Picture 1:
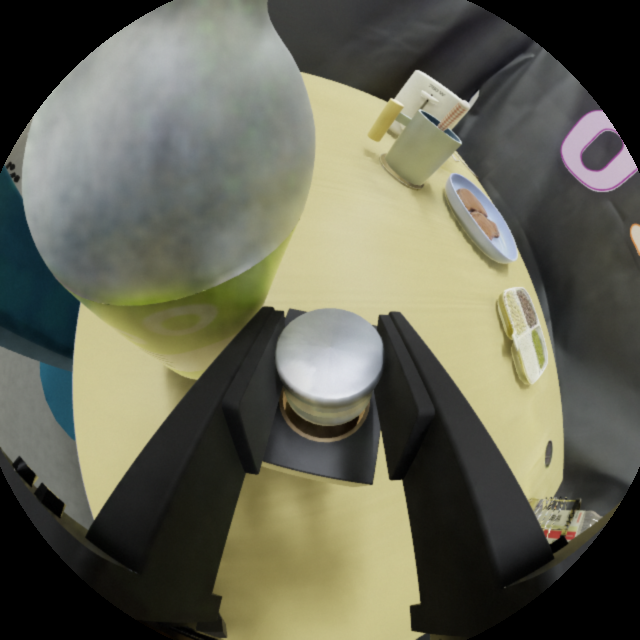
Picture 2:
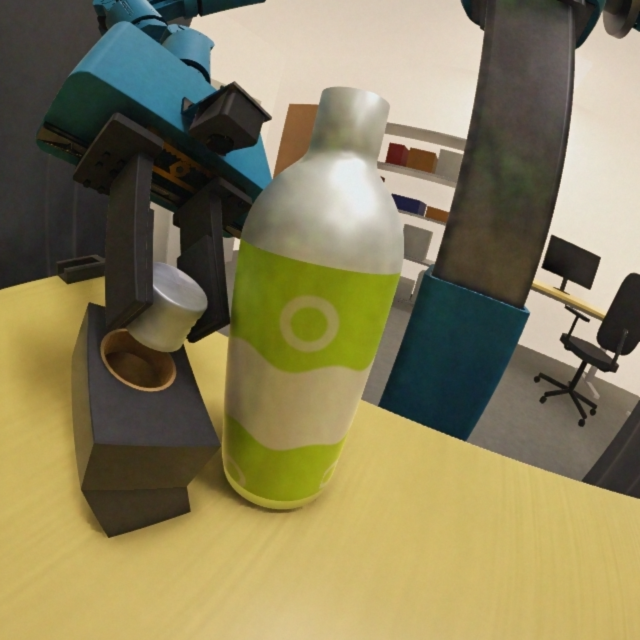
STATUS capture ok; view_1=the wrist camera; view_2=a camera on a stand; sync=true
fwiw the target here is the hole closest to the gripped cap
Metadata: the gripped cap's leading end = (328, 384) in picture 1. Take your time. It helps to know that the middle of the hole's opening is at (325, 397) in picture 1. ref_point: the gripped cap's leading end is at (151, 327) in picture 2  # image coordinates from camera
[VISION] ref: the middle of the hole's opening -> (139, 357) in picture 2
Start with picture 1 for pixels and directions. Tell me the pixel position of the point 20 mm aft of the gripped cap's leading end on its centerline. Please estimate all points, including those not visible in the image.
(330, 352)

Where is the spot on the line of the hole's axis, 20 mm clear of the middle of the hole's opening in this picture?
(329, 374)

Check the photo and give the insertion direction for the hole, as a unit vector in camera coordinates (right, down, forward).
[-0.05, 0.64, 0.76]

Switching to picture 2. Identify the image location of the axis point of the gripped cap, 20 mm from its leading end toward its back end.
(174, 288)

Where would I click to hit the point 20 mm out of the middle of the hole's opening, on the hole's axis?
(156, 322)

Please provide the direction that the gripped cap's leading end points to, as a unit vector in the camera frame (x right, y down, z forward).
[-0.64, 0.74, 0.21]

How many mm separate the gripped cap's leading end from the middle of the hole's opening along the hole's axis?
16 mm

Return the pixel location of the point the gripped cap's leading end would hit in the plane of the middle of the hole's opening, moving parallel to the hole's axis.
(138, 355)

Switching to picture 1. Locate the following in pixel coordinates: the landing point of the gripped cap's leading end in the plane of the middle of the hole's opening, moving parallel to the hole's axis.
(325, 401)

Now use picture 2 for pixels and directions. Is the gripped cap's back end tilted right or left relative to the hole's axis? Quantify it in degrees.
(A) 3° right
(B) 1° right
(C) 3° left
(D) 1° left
A

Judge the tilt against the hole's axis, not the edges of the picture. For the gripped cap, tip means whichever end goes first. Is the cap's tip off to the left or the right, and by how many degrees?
The left, 3°

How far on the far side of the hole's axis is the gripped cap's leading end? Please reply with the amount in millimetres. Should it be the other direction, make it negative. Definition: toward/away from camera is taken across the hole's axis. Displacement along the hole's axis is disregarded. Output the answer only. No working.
1

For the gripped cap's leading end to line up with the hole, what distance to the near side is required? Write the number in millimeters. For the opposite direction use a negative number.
1

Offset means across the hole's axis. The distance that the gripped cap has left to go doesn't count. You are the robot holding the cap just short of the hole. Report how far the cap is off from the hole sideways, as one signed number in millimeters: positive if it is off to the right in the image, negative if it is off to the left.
-1 mm

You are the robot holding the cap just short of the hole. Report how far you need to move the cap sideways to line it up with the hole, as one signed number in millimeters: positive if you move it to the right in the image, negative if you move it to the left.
+1 mm

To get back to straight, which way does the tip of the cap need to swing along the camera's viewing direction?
Away from the camera

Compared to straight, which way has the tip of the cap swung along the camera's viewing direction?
Toward the camera
